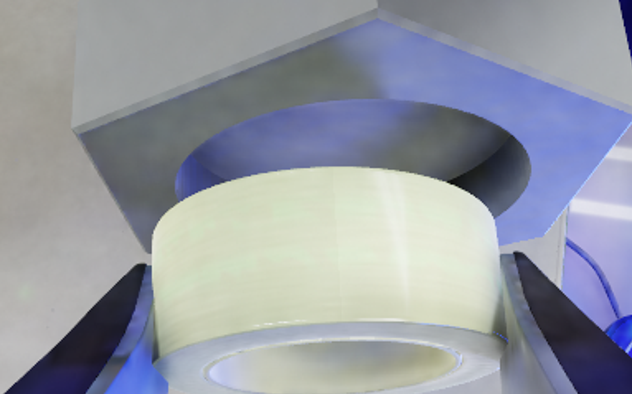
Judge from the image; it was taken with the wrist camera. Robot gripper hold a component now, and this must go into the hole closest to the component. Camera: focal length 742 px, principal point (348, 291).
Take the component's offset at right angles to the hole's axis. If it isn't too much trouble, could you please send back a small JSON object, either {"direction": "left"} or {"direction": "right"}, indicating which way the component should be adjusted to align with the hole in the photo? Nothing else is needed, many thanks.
{"direction": "right"}
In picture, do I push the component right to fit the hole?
Yes
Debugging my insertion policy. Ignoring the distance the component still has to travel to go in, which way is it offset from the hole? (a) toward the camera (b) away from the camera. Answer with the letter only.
a
